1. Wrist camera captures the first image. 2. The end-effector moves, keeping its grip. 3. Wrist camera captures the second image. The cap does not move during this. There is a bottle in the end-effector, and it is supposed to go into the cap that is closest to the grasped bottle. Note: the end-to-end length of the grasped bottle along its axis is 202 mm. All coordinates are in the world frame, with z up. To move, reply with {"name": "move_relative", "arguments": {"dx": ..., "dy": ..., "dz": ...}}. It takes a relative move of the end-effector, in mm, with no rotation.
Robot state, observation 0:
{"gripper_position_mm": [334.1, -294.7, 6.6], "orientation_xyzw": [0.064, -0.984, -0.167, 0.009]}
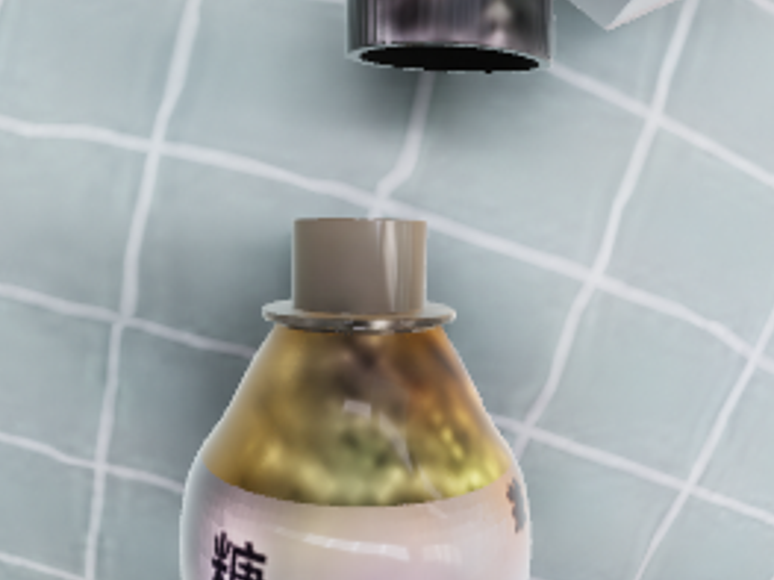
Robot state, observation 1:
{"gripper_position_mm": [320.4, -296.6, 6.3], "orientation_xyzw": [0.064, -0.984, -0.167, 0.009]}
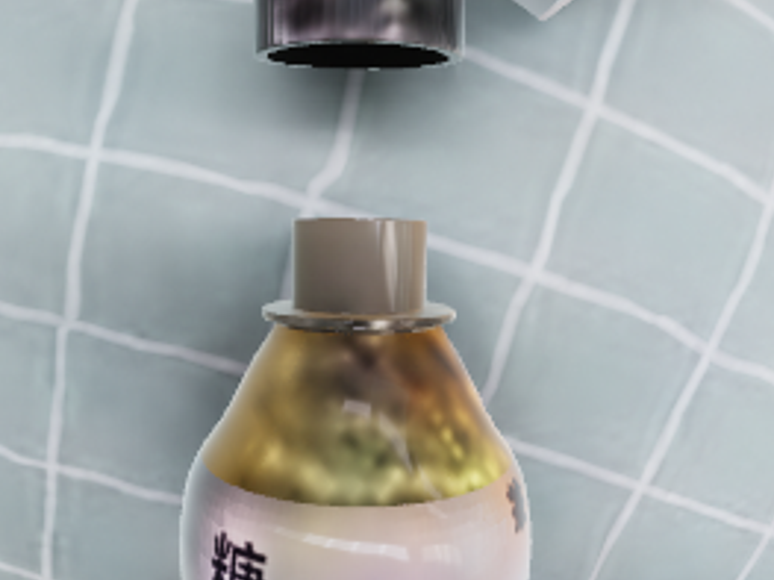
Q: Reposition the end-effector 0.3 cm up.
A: {"name": "move_relative", "arguments": {"dx": 0.0, "dy": 0.0, "dz": 3.0}}
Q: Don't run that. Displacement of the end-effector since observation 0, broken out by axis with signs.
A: [-13.7, -1.9, -0.3]
